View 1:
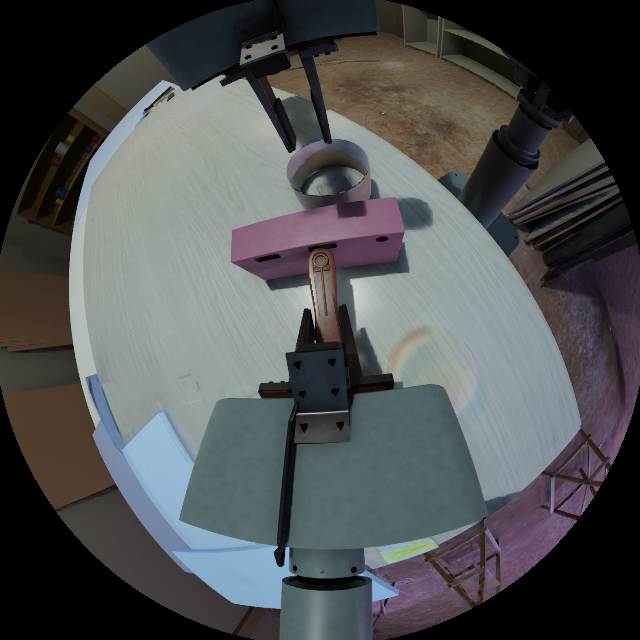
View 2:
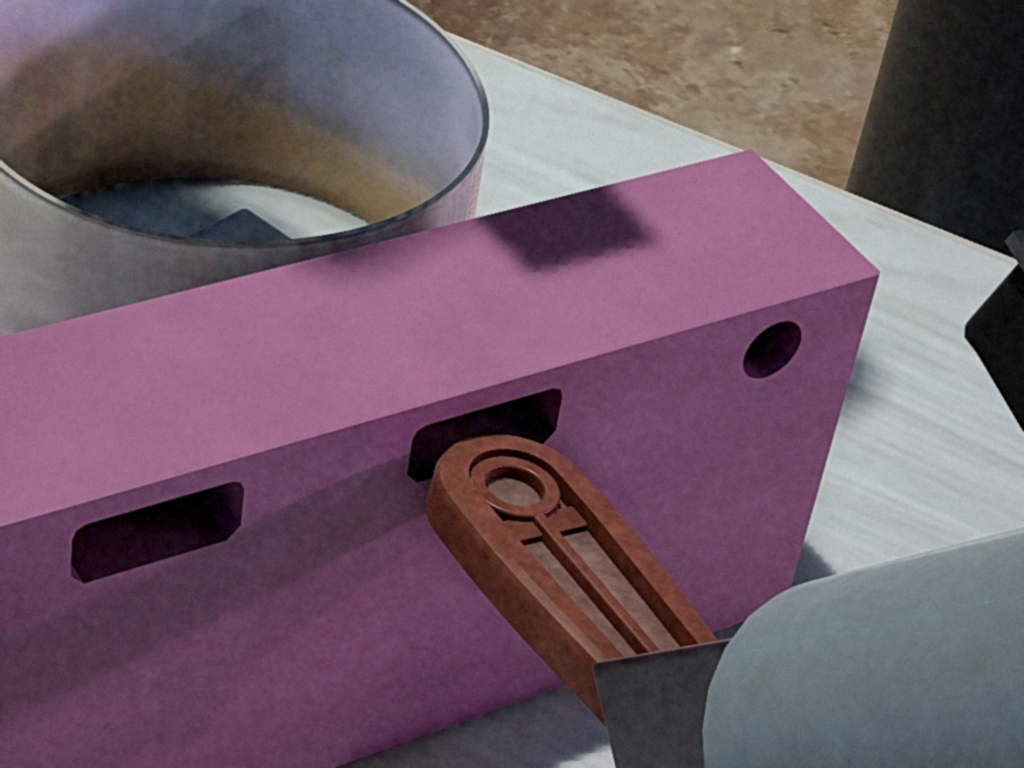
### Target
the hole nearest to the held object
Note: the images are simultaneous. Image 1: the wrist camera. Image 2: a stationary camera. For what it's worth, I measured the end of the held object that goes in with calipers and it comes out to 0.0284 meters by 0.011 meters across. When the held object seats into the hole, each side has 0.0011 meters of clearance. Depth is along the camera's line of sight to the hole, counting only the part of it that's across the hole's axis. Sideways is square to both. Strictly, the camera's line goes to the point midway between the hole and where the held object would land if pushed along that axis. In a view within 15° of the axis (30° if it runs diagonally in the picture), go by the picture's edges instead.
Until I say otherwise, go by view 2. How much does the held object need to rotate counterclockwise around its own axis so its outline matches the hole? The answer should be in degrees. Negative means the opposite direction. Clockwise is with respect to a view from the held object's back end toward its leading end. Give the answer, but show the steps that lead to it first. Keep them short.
Across its leading end, its midline runs from (438, 460) to (497, 448)
Matched to the hole, that would run from (437, 463) to (497, 444)
So it's rolled about 7° clockwise
Final answer: 7
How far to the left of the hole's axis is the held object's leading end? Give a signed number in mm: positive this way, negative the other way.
4.4
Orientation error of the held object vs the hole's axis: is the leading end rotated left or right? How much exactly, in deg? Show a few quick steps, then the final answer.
Leading end at (467, 453)
50 mm back along its center line: (625, 641)
If it were straight, that would be at (623, 643)
The difference has a component of 2.4 px right
At about 6.15 px/mm, that's 2.4 / 6.15 = 0.4 mm
Its back end leans asin(0.4 / 50) = 0° that way
Final answer: 0°
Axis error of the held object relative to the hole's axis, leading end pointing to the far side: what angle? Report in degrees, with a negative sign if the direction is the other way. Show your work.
If it were straight, the held object would be seen about 53° from end-on
It's seen about 53° from end-on
Its back end leans 53 - 53 = 0°
Final answer: 0
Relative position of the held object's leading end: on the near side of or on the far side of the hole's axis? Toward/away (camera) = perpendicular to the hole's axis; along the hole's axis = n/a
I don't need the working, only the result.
far side
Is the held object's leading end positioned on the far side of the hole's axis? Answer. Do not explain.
yes
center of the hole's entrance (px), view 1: (322, 247)
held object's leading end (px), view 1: (319, 249)
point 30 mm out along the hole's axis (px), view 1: (324, 274)
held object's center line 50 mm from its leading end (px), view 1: (324, 295)
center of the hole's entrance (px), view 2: (485, 435)
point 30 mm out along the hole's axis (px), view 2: (576, 544)
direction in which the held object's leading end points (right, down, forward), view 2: [-0.52, -0.59, 0.61]
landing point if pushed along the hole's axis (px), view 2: (467, 453)
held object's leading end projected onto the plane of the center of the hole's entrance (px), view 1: (319, 249)
